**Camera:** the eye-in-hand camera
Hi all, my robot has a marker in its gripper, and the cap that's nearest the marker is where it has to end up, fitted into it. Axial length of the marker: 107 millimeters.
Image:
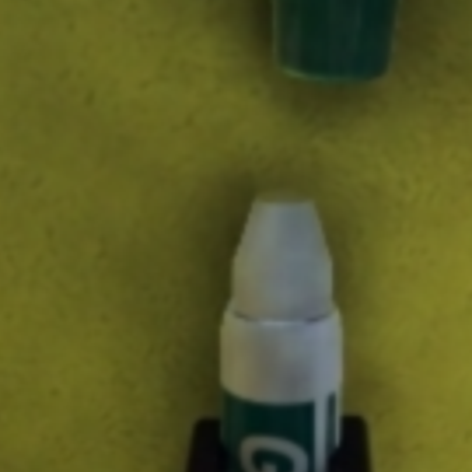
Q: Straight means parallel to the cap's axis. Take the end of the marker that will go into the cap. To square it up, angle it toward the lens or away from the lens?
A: Toward the lens
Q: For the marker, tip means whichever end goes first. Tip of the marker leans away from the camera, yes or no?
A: Yes
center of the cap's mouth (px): [332, 66]
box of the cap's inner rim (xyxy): [279, 53, 385, 81]
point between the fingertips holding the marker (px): [280, 467]
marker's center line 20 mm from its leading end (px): [281, 329]
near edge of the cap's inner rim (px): [332, 80]
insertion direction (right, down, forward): [0.04, -0.95, -0.32]
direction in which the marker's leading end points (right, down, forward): [0.02, -0.98, -0.21]
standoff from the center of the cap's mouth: 19.6 mm
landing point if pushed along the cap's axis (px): [288, 64]
